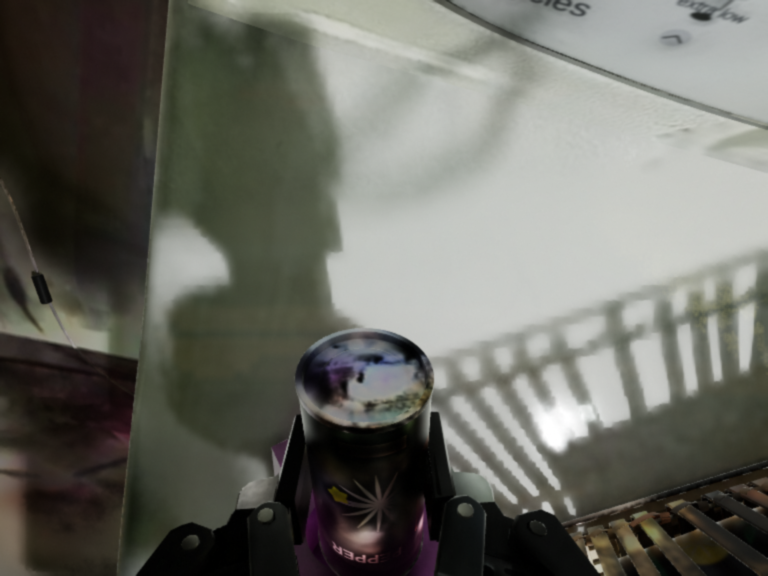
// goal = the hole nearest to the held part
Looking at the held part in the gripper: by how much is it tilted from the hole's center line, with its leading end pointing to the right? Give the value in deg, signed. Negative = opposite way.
1
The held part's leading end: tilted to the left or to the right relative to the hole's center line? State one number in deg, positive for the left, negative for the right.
-1
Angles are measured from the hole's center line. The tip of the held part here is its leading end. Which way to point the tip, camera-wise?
Toward the camera.
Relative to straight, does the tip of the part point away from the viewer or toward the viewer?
away
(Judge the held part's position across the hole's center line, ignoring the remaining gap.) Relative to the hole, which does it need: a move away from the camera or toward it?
away
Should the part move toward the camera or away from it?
away
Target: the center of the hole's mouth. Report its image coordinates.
(356, 526)
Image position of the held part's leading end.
(370, 530)
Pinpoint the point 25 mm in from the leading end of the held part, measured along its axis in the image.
(369, 494)
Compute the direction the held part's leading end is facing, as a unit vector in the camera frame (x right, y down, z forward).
[0.01, 0.83, 0.55]
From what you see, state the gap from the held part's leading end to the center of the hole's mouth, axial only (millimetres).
5.3 mm
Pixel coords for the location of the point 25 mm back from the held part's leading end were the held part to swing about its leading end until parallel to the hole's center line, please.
(369, 481)
